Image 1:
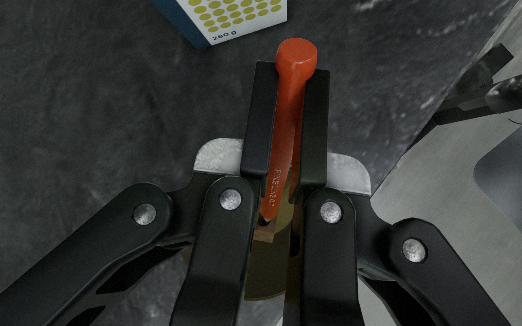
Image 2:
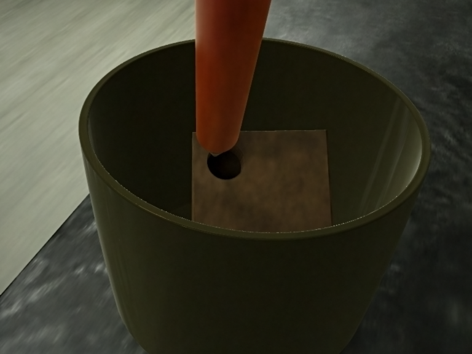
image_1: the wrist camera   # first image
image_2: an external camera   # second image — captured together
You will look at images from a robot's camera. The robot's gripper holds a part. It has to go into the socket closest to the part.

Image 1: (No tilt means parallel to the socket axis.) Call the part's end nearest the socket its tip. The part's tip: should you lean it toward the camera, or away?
toward
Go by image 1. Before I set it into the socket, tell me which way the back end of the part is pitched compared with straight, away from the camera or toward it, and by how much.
Toward the camera by 5°
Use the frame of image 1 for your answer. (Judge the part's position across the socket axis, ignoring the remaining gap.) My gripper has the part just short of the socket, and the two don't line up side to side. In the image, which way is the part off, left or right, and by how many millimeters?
Right, 3.4 mm
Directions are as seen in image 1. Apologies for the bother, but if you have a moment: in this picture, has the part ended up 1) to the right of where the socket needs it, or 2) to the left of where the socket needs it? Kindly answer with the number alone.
1
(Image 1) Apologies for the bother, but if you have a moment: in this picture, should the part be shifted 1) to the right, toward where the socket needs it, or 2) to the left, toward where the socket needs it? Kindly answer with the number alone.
2
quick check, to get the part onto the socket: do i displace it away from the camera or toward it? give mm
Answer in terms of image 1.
away from the camera, 2.2 mm
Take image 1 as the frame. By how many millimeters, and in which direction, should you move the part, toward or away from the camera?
2.2 mm away from the camera
